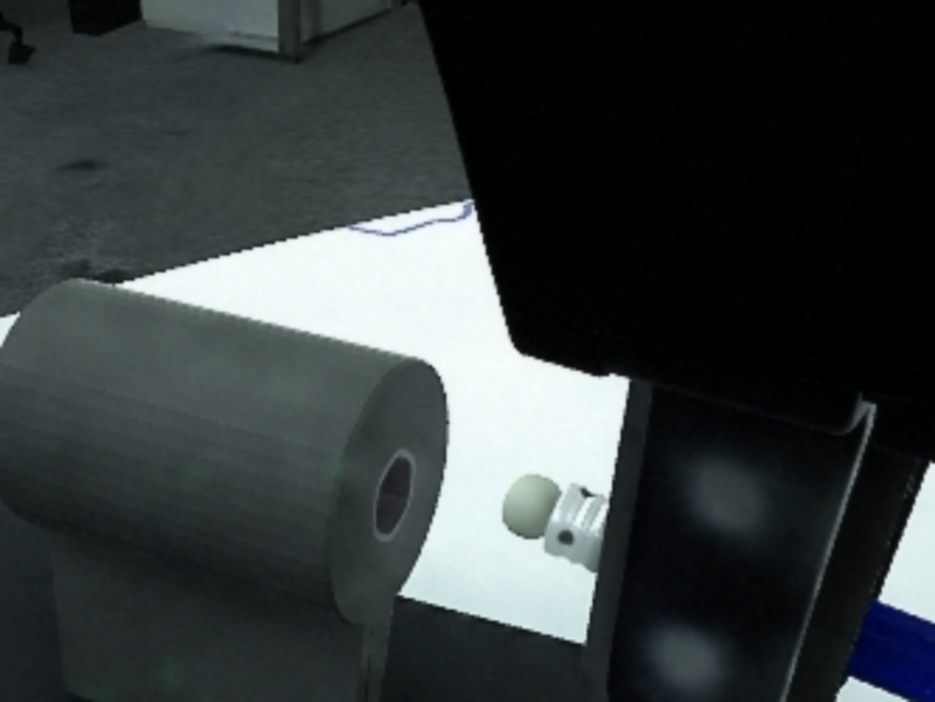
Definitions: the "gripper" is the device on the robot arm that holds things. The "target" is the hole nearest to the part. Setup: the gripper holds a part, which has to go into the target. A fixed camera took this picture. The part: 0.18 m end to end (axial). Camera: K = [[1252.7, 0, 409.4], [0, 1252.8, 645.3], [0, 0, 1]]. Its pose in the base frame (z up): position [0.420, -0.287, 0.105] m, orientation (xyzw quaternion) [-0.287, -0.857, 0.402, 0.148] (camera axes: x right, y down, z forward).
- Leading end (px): [505, 496]
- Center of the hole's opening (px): [394, 496]
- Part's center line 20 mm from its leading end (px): [704, 575]
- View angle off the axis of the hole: 69°
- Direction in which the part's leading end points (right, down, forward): [-0.88, -0.39, 0.25]
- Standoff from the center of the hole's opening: 12 mm
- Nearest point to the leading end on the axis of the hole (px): [502, 526]
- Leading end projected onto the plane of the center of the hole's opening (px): [395, 466]
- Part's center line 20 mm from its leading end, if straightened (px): [711, 551]

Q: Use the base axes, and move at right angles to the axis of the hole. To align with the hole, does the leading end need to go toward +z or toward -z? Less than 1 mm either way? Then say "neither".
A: -z

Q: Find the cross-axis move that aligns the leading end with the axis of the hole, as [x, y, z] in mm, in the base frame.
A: [0.1, 0.1, -3.3]

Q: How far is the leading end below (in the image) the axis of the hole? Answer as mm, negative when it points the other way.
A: -3

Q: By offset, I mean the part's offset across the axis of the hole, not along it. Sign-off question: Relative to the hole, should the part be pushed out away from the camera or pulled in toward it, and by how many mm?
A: Out away from the camera, 2 mm

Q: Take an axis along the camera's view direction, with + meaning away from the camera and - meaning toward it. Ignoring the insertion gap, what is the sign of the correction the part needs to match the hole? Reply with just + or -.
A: +

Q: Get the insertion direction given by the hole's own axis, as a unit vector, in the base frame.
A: [0.45, -0.89, 0.00]

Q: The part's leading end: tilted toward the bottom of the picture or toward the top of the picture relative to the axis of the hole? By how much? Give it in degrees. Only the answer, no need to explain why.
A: 6° up

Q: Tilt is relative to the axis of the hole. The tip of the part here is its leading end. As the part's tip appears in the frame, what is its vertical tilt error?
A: Tip tilted up

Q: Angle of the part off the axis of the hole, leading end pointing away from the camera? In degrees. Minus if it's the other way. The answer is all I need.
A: -3

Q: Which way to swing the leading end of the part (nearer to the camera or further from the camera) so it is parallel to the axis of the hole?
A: Further
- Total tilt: 7°
